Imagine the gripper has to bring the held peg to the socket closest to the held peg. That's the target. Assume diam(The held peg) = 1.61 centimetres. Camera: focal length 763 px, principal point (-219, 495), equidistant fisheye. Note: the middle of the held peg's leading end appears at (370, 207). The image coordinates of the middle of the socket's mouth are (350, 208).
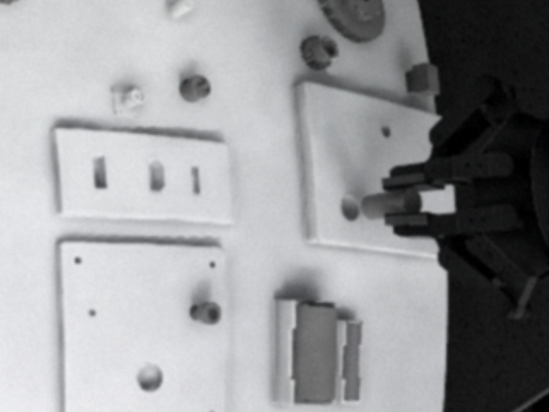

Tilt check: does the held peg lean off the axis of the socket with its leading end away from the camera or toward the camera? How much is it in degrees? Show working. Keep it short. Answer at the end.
If it were straight, the held peg would be seen about 45° from end-on
It's seen about 35° from end-on
Its rear end leans 45 - 35 = 10° toward the camera, so its leading end points away from the camera
Answer: away, 10 degrees
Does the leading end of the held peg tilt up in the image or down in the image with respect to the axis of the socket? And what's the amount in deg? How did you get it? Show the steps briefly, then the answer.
Leading end at (370, 207)
30 mm back along its center line: (395, 203)
If it were straight, that would be at (401, 205)
The difference has a component of 2.0 px up in the image
At about 1.65 px/mm, that's 2.0 / 1.65 = 1.2 mm
Its rear end leans asin(1.2 / 30) = 2° that way, so its leading end points down in the image
Answer: down, 2 degrees
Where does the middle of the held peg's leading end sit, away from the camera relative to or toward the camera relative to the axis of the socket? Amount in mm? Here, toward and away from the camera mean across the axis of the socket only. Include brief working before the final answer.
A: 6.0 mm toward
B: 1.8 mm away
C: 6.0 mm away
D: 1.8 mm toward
Leading end at (370, 207), socket at (350, 208)
Gap along the axis ≈ 14.0 mm
Pushed straight in, it lands at (356, 208)
Its miss has a component of 6.1 px away from the camera
Scale that way ≈ 1.01 px/mm
Offset = 6.1 / 1.01 = 6.0 mm
Answer: C
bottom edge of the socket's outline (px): (352, 221)
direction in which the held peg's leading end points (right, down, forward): [0.17, -0.25, 0.95]
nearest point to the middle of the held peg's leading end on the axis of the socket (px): (364, 206)
